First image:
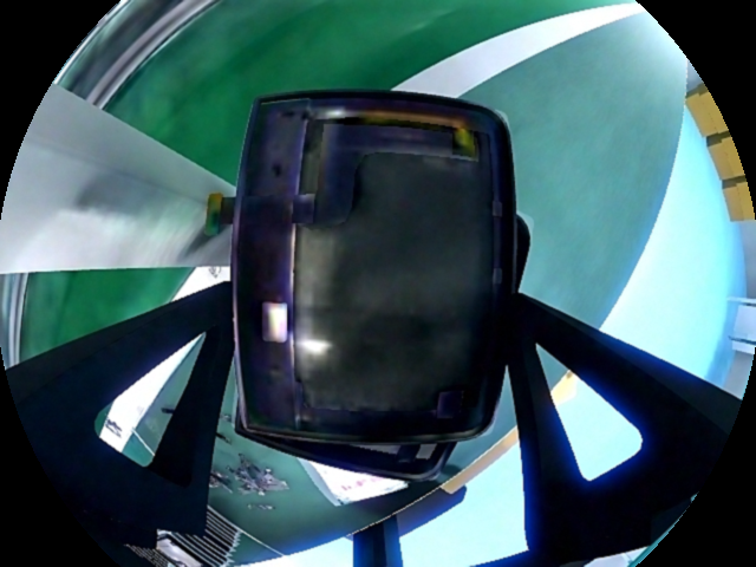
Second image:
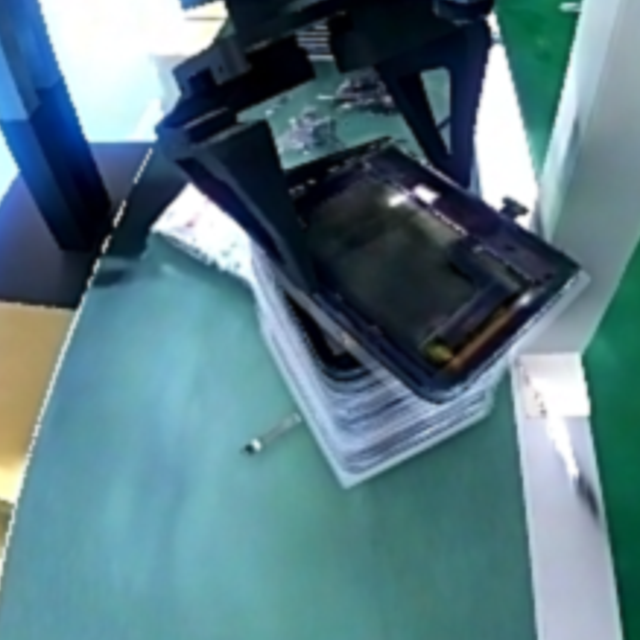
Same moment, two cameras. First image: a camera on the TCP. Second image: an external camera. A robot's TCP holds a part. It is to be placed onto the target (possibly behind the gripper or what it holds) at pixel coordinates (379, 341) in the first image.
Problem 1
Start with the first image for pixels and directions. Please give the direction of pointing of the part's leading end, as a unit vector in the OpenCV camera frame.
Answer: [-0.03, -0.06, 1.00]
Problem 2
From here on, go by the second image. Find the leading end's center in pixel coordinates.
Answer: [408, 257]
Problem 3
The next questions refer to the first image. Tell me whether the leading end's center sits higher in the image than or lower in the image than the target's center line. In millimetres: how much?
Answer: higher, 25.2 mm
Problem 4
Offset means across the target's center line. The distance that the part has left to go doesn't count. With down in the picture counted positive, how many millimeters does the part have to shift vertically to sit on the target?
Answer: 25.2 mm
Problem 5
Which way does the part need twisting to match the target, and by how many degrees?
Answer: Clockwise, 15°
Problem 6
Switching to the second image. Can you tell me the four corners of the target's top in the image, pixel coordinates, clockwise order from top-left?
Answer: [231, 185], [389, 134], [523, 290], [330, 380]
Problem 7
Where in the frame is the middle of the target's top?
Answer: [364, 234]
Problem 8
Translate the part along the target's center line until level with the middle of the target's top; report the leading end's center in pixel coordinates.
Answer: [407, 262]
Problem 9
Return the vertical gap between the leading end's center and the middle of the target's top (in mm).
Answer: 3.5 mm
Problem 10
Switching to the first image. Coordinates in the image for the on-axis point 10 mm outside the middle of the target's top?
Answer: [380, 350]
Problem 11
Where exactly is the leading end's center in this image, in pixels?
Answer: [374, 266]
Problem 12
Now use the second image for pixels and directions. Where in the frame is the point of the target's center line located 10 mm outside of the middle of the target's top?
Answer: [364, 219]
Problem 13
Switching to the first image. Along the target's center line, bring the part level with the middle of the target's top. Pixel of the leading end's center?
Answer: [373, 266]
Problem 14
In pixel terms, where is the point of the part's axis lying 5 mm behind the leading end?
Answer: [374, 266]
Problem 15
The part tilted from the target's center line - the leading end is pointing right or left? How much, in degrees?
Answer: right, 1 degree
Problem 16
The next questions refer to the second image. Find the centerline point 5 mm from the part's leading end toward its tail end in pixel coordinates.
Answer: [408, 249]
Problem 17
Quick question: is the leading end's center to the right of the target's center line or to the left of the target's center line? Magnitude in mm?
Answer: right, 19.5 mm
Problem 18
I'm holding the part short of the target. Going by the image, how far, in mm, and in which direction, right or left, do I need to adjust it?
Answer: 19.5 mm, left
